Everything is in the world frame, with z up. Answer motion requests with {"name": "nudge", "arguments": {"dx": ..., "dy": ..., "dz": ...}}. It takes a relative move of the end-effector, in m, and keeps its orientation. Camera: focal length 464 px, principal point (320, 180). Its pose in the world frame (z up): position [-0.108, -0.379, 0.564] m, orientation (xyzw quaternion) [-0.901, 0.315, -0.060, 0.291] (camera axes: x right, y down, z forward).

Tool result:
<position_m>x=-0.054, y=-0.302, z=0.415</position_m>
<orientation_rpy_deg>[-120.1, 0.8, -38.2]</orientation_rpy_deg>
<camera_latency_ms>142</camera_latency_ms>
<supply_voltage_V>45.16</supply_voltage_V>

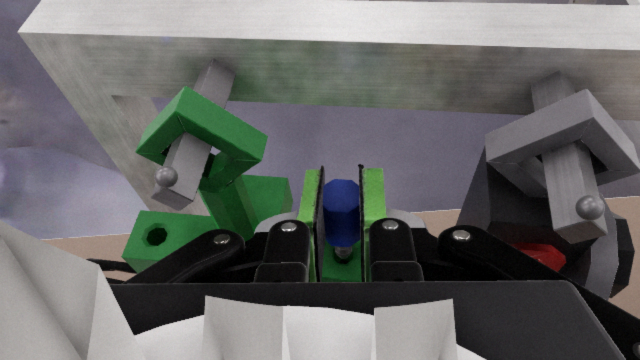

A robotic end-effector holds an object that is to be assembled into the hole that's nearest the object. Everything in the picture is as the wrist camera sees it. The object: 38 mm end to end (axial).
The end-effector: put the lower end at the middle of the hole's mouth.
{"name": "nudge", "arguments": {"dx": 0.001, "dy": 0.002, "dz": -0.003}}

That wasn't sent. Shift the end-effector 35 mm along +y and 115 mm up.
{"name": "nudge", "arguments": {"dx": 0.000, "dy": 0.035, "dz": 0.115}}

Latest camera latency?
142 ms
